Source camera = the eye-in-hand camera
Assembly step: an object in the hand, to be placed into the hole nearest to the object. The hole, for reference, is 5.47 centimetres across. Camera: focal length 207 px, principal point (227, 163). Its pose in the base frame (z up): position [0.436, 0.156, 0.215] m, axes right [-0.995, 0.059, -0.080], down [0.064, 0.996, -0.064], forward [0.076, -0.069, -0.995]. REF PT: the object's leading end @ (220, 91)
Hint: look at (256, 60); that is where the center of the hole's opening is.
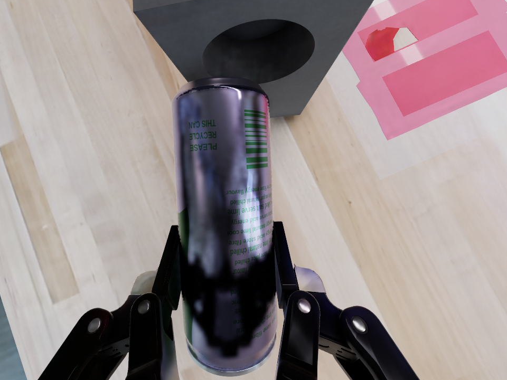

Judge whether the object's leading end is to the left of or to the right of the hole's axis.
left
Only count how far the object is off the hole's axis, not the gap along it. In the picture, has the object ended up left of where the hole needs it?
Yes
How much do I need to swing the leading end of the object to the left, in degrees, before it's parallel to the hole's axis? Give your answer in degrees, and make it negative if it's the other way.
1
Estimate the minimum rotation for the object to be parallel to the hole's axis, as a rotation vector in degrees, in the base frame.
[5, 0, 1]
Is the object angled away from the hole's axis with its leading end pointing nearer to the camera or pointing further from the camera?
nearer
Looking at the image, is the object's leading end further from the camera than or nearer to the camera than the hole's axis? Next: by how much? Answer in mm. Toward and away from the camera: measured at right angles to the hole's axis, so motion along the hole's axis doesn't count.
further, 8.4 mm
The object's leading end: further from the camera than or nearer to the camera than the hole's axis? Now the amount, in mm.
further, 8.4 mm
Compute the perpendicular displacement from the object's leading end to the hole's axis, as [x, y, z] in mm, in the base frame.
[-20.1, 0.0, 8.4]
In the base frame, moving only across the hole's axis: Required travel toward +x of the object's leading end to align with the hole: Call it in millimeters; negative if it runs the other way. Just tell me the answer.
-20.1
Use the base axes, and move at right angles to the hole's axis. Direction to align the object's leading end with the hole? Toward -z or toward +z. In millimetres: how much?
+z, 8.4 mm
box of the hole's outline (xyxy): [202, 19, 314, 84]
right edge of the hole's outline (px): (311, 55)
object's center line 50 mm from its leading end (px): (224, 182)
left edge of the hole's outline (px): (203, 65)
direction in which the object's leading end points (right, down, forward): [-0.04, -1.00, -0.03]
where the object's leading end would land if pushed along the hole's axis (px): (218, 72)
